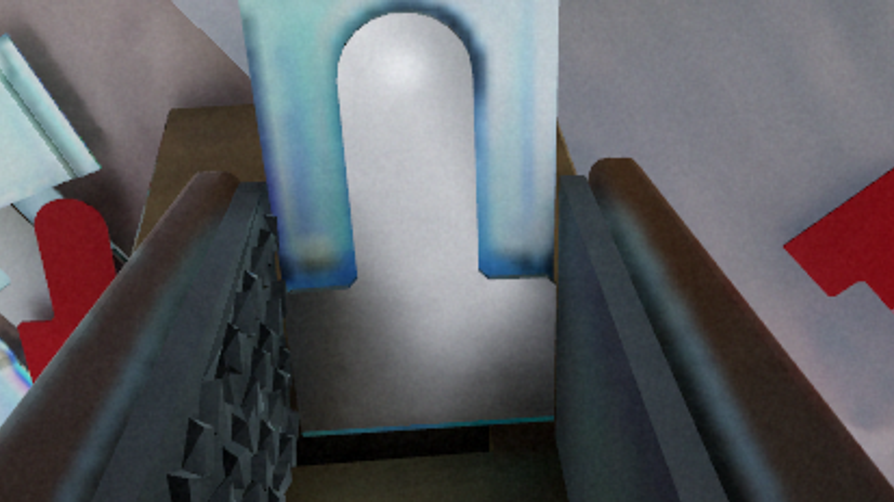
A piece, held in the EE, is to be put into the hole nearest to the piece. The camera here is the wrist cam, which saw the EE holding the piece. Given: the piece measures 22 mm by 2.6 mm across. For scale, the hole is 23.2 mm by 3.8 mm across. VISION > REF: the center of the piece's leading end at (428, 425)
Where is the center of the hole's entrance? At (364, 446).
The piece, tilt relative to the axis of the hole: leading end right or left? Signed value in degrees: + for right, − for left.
1
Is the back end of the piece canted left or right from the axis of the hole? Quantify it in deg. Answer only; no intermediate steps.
1° left
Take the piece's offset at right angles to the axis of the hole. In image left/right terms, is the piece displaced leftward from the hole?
No
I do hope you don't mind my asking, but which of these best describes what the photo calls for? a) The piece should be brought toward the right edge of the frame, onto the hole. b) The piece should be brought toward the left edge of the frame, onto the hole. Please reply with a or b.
b
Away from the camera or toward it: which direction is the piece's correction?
Away from the camera.
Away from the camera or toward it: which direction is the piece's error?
Toward the camera.
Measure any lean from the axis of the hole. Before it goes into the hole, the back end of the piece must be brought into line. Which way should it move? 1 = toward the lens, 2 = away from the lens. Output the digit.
1
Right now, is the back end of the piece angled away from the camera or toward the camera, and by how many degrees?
Away from the camera, 2 degrees
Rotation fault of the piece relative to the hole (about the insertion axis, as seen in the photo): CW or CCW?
CW
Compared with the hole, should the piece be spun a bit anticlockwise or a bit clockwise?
anticlockwise
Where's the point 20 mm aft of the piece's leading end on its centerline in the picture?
(415, 232)
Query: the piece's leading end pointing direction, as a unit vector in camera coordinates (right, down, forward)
[0.04, 0.82, 0.58]
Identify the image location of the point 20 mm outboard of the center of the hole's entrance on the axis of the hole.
(346, 263)
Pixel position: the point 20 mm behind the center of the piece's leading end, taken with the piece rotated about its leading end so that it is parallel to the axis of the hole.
(419, 235)
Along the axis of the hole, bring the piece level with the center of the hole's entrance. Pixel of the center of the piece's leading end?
(429, 446)
